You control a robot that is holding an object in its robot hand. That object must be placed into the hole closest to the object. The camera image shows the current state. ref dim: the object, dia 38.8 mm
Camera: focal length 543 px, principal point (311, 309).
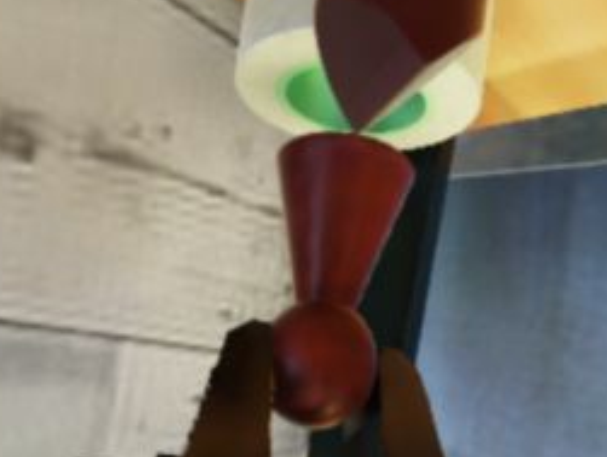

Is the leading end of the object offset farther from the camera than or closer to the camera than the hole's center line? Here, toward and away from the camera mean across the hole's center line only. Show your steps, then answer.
Leading end at (345, 167), hole at (354, 103)
Gap along the axis ≈ 21.2 mm
Pushed straight in, it lands at (355, 95)
Its miss has a component of 7.1 px closer to the camera
Scale that way ≈ 1.66 px/mm
Offset = 7.1 / 1.66 = 4.3 mm
Answer: closer

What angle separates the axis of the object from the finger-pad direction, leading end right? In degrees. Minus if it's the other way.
-1

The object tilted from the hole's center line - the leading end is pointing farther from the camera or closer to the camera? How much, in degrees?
farther, 8°

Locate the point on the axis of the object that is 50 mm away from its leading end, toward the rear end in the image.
(319, 342)

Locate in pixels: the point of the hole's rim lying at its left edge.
(285, 93)

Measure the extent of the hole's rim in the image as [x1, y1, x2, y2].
[285, 64, 426, 133]

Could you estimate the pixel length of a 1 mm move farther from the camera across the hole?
1.6

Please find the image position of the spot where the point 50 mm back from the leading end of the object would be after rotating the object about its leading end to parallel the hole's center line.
(320, 344)

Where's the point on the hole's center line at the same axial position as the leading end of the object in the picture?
(344, 173)
